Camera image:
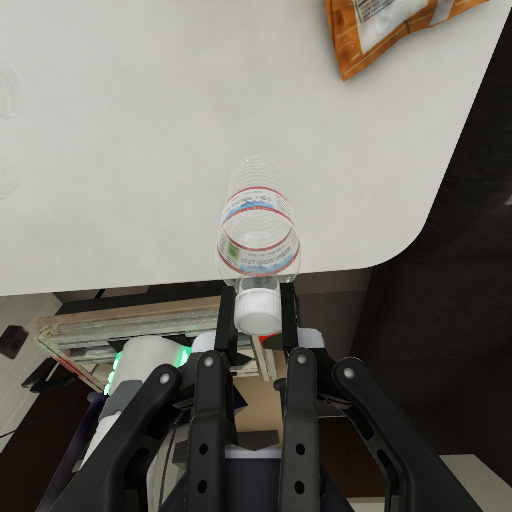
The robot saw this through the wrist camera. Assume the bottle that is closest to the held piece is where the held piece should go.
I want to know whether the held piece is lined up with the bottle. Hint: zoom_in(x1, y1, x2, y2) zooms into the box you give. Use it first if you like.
zoom_in(200, 240, 300, 340)
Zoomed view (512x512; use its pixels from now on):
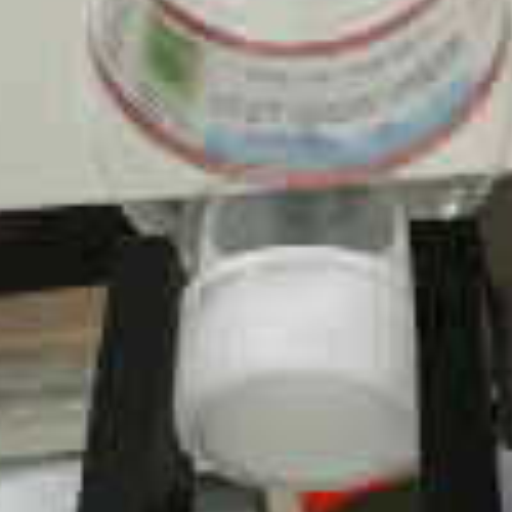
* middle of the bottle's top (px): [302, 243]
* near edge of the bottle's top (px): [300, 152]
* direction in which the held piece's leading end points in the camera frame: [0.02, -0.72, 0.69]
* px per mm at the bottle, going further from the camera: 5.7
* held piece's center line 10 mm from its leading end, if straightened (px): [305, 390]
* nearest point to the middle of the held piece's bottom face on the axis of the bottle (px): [304, 315]
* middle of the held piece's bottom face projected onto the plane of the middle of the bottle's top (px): [302, 245]

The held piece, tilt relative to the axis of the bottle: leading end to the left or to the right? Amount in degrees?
right, 2°

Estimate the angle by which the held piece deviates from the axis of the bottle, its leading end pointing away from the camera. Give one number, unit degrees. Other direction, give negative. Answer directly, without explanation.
-7
